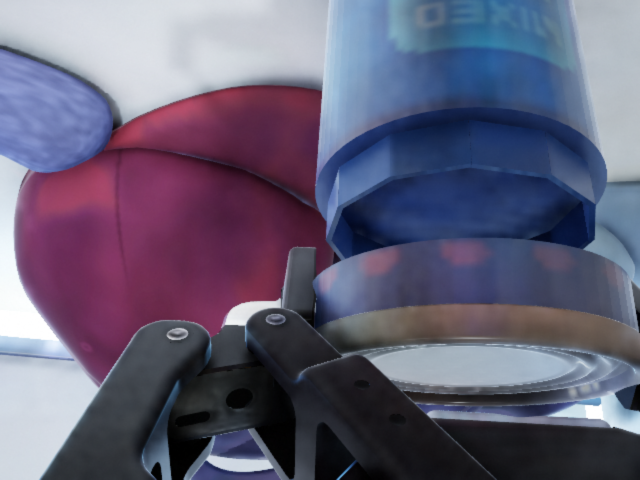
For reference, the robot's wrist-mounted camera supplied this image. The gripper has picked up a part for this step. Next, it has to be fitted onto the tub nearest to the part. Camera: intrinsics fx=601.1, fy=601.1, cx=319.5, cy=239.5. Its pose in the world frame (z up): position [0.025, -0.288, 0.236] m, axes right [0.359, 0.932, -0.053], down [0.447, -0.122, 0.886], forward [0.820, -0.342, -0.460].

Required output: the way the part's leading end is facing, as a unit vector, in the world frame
[-0.07, 0.02, -1.00]

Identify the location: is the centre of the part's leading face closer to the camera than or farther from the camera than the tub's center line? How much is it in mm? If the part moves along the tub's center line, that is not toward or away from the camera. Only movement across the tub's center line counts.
0.3 mm farther

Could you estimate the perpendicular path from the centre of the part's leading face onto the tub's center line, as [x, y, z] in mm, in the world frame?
[-0.4, -0.5, 0.0]

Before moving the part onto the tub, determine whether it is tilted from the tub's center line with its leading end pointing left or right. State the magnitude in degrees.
1° right

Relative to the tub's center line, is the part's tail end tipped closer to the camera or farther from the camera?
farther

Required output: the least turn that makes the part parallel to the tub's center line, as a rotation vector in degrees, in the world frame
[-1, -4, 0]

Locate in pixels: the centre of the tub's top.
(455, 240)

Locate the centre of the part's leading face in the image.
(461, 298)

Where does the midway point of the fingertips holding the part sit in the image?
(441, 271)

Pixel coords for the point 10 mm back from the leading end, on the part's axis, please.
(463, 339)

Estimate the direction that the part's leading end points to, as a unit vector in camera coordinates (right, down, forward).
[0.05, -0.92, 0.40]

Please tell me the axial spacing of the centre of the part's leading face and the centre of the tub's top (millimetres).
15.8

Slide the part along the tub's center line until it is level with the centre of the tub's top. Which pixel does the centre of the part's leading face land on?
(458, 240)
